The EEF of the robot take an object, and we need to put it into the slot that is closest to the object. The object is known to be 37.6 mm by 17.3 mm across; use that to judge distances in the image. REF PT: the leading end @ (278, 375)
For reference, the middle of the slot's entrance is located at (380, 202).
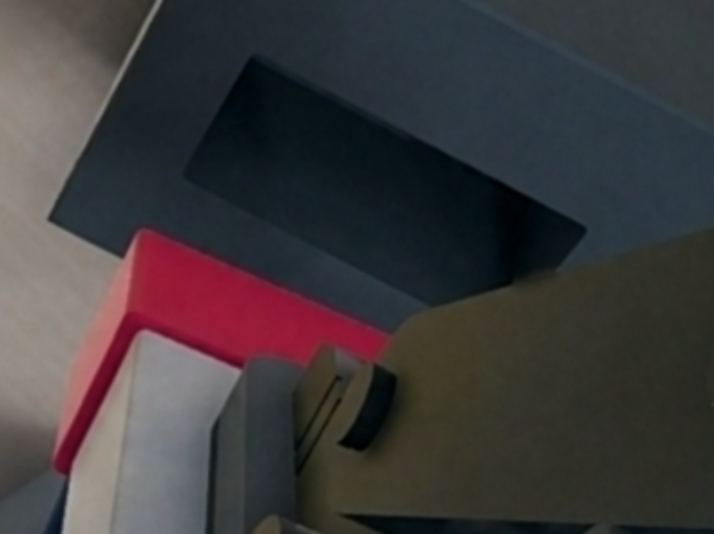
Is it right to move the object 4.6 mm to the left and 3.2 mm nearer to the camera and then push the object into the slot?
No. That move goes the wrong way. Tilt the object's back end 8 degrees to the left and 21 degrees further from the camera, pivoting on its leading end. Shift the object 4.6 mm to the right and 3.2 mm nearer to the camera. Then push it straight in.
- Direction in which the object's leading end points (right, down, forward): [0.04, -0.41, 0.91]
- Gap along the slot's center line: 26.4 mm
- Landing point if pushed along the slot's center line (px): (332, 211)
